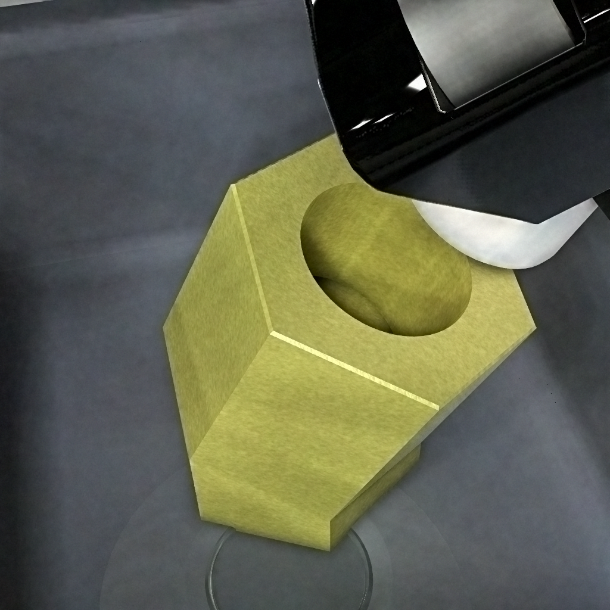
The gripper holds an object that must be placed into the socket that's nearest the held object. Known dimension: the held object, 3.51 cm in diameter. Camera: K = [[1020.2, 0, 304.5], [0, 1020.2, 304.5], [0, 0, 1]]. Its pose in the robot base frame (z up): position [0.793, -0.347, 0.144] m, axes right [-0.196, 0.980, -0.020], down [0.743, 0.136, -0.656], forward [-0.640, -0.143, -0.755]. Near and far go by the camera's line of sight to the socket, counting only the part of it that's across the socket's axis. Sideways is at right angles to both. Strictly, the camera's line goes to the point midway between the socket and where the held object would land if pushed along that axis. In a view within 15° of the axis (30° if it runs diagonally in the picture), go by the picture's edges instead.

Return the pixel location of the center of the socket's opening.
(388, 256)
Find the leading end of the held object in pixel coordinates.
(477, 197)
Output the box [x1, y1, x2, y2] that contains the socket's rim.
[300, 182, 471, 336]
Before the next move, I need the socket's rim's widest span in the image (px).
188 px
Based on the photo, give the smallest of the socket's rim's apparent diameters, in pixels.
132 px
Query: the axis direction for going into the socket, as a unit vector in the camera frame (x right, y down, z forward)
[-0.36, 0.54, 0.76]
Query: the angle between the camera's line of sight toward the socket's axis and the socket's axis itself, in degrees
45°
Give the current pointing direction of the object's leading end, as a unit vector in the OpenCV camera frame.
[-0.42, 0.53, 0.74]
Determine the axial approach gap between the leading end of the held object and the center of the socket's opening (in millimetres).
17.9 mm
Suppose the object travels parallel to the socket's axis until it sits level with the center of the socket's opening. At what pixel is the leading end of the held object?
(434, 252)
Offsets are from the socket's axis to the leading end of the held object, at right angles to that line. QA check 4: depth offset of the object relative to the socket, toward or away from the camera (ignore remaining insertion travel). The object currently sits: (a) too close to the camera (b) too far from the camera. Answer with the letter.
b
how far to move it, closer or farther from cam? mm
closer, 8.6 mm
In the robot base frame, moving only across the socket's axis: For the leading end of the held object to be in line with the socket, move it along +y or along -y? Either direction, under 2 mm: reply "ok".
-y
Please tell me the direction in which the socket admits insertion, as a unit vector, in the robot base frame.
[-0.02, -0.38, -0.92]
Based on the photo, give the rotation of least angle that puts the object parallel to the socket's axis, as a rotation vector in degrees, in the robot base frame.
[4, 1, 0]
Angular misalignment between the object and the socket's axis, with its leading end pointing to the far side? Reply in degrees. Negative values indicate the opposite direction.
-2
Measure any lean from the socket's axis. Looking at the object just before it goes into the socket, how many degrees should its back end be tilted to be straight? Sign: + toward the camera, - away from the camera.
+2°
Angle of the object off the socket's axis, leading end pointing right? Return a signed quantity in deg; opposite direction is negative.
-3
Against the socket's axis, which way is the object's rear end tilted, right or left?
right
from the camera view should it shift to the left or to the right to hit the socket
to the left
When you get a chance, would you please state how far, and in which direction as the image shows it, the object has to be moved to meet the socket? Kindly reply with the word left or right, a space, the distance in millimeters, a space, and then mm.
left 6.9 mm
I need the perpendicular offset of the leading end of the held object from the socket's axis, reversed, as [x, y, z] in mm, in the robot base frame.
[5.9, -8.6, 3.5]
